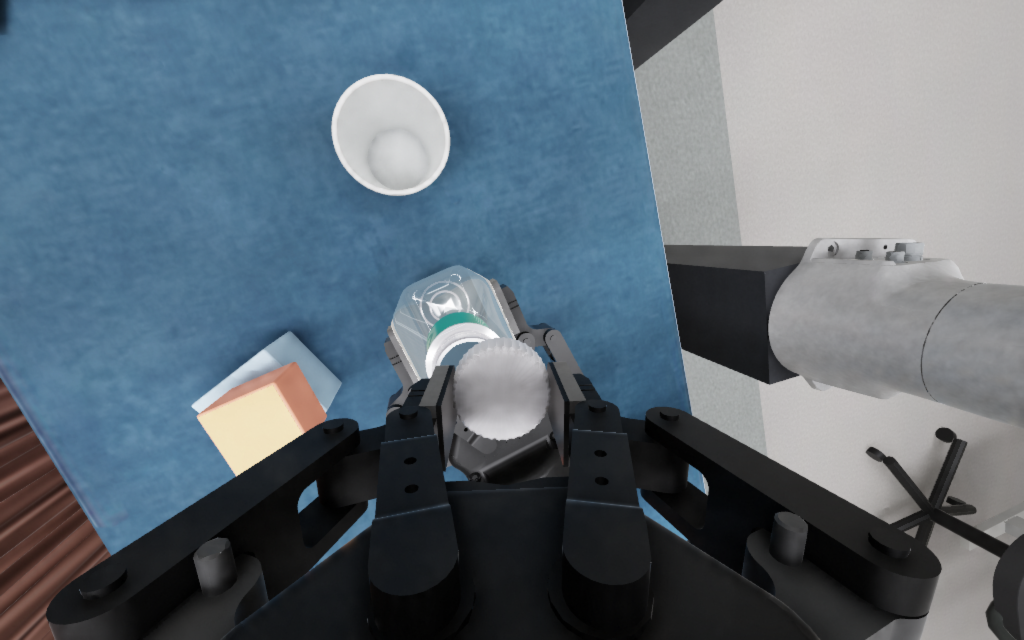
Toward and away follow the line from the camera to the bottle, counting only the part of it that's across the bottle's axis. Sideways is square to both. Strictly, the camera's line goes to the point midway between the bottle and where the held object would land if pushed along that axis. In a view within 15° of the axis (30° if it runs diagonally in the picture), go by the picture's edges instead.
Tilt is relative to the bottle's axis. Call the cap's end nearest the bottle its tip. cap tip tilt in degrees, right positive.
10

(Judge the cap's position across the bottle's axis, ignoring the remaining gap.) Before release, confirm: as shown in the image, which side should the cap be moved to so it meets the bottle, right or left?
Left

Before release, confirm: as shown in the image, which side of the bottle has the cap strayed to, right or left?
Right

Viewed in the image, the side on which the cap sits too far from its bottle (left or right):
Right
